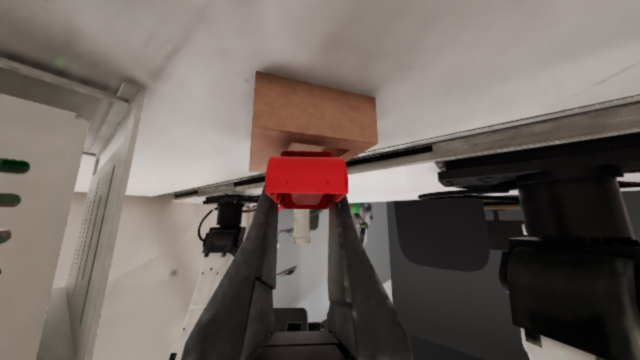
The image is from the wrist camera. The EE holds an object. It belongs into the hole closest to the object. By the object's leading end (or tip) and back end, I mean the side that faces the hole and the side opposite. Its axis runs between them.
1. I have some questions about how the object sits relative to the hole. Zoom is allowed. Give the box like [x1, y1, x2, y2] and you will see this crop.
[170, 0, 430, 260]
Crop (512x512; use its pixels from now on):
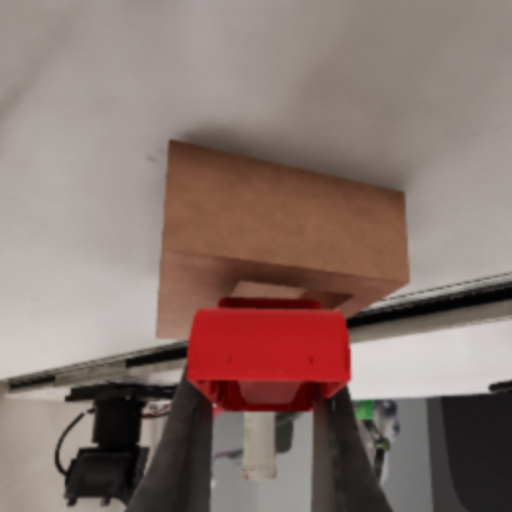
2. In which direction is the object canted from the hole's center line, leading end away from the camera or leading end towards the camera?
Away
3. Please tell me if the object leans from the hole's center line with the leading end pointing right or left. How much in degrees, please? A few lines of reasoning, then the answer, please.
Leading end at [269, 315]
20 mm back along its center line: [269, 385]
If it were straight, that would be at [269, 386]
The difference has a component of 0.1 px left
At about 3.7 px/mm, that's 0.1 / 3.7 = 0.0 mm
Its back end leans asin(0.0 / 20) = 0° that way
Final answer: 0 degrees
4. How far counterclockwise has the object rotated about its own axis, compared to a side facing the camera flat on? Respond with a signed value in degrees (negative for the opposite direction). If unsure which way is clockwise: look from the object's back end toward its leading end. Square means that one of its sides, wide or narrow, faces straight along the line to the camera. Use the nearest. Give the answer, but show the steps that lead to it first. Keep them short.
Across its leading end, its midline runs from [221, 314] to [316, 315]
Square to the camera, that would run from [222, 314] to [316, 315]
So it's rolled about 0°
Final answer: 0
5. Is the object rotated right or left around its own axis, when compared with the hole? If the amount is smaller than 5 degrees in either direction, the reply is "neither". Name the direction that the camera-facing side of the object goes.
Left
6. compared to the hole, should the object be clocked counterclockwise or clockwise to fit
clockwise
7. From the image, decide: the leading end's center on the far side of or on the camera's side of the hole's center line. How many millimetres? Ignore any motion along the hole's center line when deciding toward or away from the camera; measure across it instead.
Can't tell exactly from this view: probably between 34.0 mm to the camera's side and 23.0 mm to the camera's side. A closer look or another angle would help.
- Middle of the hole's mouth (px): [269, 317]
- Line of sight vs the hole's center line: 74 degrees
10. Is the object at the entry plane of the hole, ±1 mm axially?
No
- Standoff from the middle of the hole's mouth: 7.1 mm
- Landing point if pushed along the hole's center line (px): [270, 290]
